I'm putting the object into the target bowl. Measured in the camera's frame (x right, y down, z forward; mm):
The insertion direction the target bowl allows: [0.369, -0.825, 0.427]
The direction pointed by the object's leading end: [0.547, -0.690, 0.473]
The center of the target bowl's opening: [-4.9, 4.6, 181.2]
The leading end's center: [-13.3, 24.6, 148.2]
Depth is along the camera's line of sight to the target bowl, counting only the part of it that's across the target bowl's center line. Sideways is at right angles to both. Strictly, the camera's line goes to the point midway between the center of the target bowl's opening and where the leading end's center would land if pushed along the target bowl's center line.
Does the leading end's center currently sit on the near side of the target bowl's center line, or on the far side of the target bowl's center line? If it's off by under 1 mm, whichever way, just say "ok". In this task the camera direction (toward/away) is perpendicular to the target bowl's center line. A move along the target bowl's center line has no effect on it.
near side
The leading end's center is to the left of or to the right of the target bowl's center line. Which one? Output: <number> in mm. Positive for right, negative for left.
0.2
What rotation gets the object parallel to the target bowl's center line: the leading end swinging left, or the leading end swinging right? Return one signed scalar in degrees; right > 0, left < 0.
-13
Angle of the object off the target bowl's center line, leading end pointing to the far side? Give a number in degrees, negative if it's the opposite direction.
4
